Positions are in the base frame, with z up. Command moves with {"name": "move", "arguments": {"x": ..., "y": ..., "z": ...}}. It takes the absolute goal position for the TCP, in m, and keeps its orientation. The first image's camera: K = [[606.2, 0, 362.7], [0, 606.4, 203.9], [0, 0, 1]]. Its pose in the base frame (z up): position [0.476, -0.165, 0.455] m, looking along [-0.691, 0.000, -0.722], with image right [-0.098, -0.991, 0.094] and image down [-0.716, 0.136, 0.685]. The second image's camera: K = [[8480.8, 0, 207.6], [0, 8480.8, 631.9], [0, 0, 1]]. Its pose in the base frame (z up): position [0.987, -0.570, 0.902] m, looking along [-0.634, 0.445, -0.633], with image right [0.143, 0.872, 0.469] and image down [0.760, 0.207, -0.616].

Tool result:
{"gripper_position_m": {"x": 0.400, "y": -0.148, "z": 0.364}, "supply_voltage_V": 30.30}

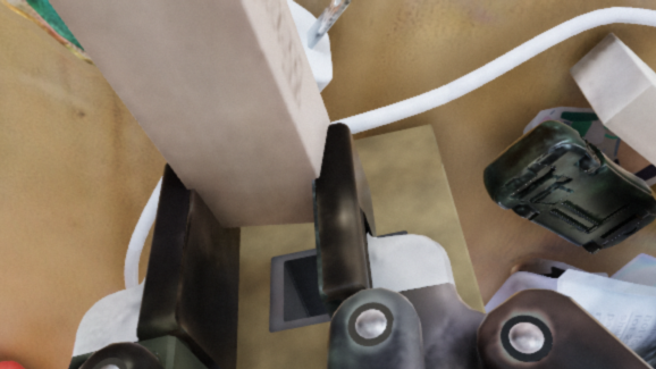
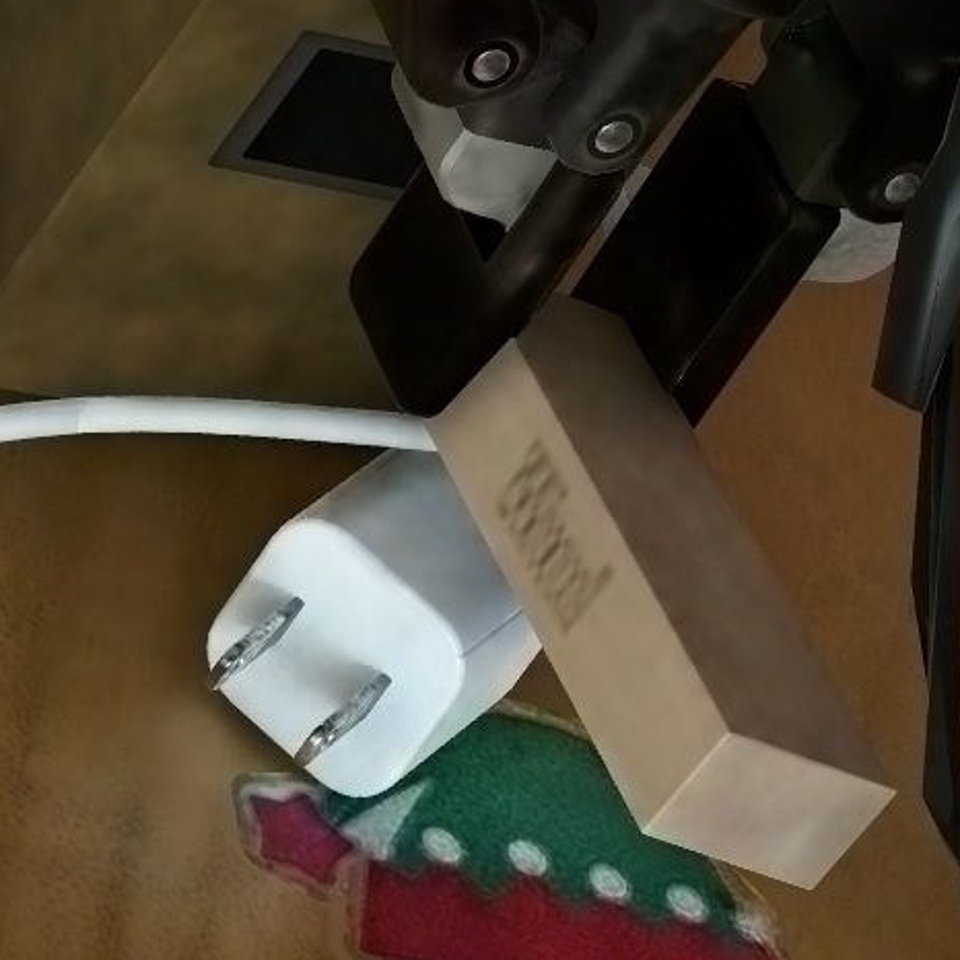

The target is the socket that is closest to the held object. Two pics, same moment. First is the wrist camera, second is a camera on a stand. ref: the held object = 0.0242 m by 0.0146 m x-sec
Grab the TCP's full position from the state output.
{"x": 0.400, "y": -0.148, "z": 0.364}

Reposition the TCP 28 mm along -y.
{"name": "move", "arguments": {"x": 0.400, "y": -0.176, "z": 0.364}}

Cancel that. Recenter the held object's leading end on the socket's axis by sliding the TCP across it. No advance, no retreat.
{"name": "move", "arguments": {"x": 0.400, "y": -0.153, "z": 0.362}}

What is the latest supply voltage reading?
30.30 V
